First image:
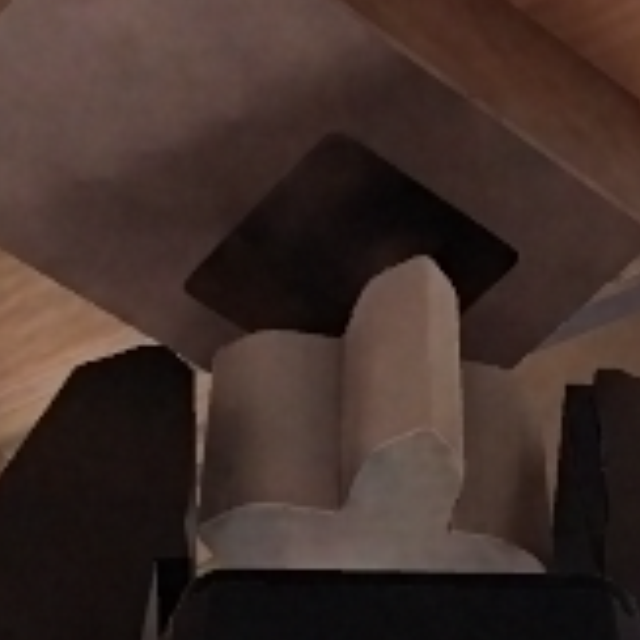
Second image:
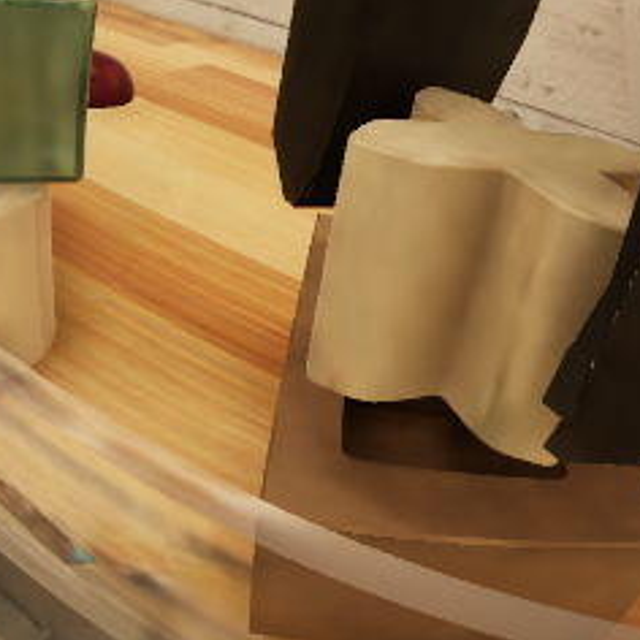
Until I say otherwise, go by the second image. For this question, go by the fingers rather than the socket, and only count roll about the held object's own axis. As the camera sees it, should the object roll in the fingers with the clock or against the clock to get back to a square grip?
with the clock
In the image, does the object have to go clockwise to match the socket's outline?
No.
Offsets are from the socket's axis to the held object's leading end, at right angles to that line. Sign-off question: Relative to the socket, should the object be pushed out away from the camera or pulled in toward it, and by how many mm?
Out away from the camera, 6.4 mm
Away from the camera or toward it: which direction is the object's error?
Toward the camera.
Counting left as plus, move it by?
-0.7 mm
